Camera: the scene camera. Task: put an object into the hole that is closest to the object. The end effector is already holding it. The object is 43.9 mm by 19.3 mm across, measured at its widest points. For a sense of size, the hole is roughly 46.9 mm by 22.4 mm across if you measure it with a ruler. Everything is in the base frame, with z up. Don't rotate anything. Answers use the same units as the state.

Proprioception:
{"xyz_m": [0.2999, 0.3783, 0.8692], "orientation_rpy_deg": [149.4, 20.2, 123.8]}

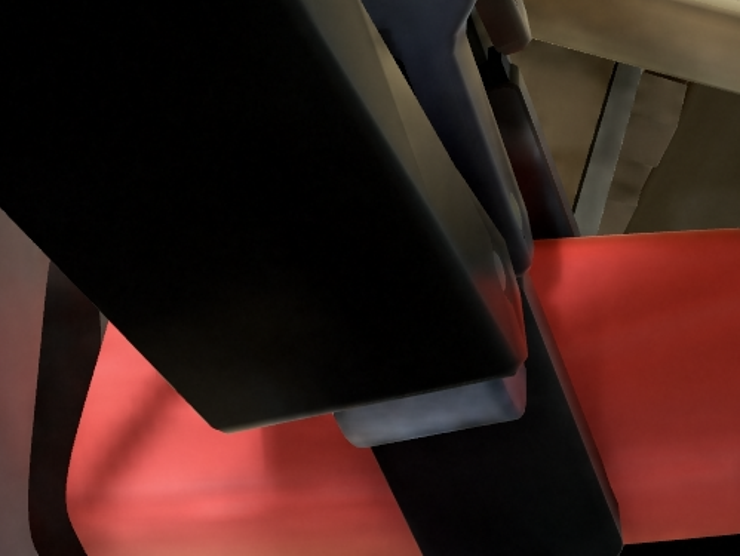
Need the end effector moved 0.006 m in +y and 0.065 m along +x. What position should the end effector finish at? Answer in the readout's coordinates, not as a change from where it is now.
[0.3649, 0.3843, 0.8692]
